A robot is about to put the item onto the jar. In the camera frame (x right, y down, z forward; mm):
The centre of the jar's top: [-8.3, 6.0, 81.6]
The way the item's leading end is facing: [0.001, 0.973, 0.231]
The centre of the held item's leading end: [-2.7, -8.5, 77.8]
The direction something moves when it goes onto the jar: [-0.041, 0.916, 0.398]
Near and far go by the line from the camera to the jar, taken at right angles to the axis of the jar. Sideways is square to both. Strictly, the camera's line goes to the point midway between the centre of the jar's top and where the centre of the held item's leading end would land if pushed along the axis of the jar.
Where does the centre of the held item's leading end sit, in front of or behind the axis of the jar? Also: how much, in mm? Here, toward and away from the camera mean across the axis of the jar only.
2.0 mm behind
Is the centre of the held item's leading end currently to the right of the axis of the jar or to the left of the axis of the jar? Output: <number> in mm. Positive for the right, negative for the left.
5.1
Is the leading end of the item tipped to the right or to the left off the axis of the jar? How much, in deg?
2 degrees right
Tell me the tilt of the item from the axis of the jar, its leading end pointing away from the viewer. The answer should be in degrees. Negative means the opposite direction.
-10
